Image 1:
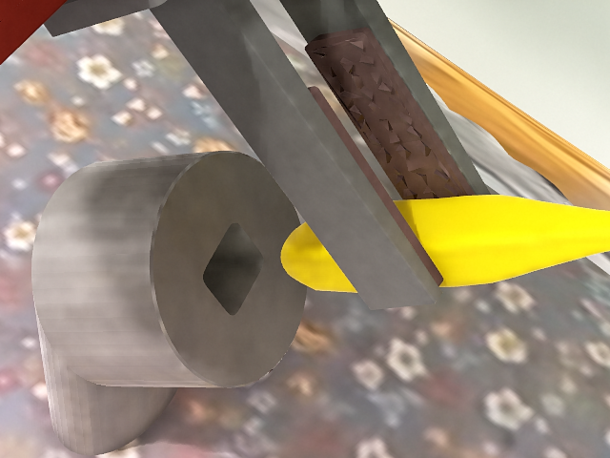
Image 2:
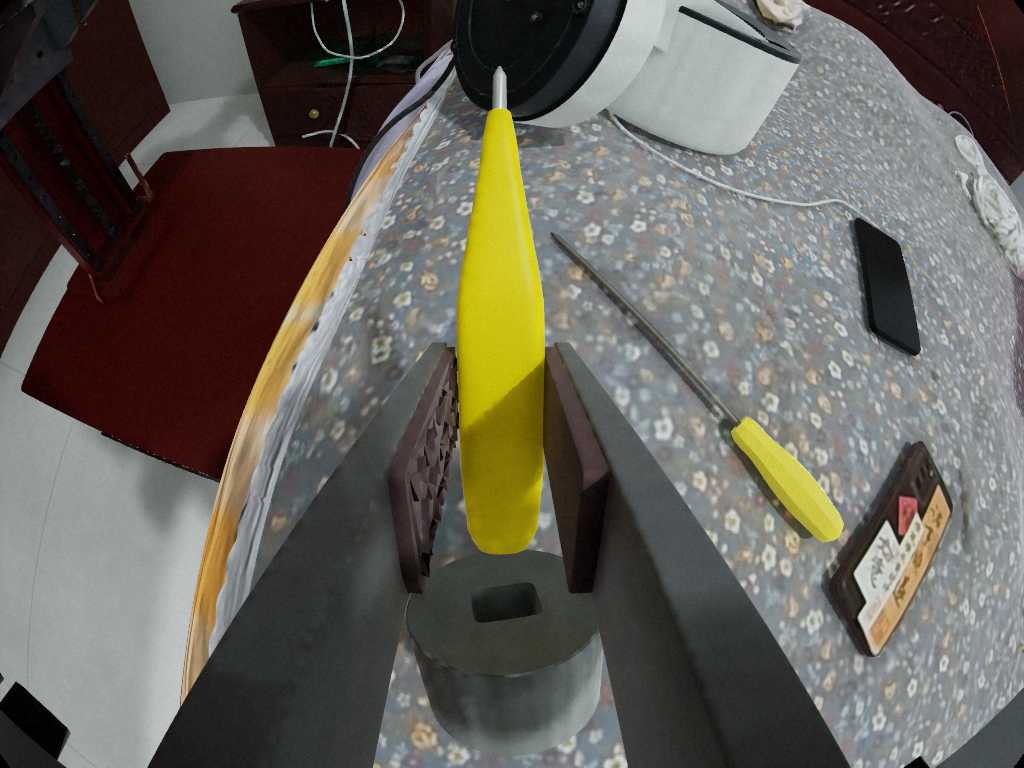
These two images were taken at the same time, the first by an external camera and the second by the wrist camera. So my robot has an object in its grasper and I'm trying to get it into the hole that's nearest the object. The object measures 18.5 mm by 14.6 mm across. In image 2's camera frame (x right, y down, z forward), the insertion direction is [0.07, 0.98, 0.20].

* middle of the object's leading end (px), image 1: (299, 252)
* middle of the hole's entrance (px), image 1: (233, 268)
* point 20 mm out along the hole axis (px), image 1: (295, 266)
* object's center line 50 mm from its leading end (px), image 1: (459, 241)
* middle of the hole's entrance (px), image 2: (505, 601)
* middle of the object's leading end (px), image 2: (502, 542)
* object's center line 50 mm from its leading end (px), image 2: (500, 347)
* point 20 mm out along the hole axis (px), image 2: (499, 546)
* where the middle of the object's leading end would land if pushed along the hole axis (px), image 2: (509, 613)
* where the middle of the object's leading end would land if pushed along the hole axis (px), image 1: (222, 255)
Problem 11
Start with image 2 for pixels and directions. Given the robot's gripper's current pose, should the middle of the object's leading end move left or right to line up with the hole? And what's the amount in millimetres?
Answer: left, 1 mm
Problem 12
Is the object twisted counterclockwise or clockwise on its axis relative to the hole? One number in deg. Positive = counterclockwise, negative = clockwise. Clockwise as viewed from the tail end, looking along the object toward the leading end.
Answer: -6
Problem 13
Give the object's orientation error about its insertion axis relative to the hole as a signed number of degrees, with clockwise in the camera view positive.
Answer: 6°
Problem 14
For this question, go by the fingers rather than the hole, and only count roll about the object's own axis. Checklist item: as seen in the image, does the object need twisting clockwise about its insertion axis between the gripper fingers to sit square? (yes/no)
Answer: Yes
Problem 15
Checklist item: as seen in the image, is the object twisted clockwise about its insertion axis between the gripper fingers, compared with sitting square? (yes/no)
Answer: No
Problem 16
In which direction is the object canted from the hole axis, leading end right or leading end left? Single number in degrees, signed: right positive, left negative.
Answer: -3
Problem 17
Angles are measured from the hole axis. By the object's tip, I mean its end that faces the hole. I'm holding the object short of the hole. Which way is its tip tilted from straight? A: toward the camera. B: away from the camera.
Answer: B
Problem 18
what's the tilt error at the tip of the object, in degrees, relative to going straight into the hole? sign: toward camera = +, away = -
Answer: -4°
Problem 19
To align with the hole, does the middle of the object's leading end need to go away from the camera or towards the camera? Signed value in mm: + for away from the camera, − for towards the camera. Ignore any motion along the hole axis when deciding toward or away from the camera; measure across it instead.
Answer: 5
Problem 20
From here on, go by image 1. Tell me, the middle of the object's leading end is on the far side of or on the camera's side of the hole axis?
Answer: camera's side
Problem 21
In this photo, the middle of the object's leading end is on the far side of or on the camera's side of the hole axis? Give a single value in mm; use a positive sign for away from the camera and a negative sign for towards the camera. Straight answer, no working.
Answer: -4
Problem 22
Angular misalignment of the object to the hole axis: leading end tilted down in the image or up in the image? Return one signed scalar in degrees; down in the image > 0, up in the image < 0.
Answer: 1
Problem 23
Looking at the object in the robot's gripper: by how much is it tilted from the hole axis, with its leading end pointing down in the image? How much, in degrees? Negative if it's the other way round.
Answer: 1
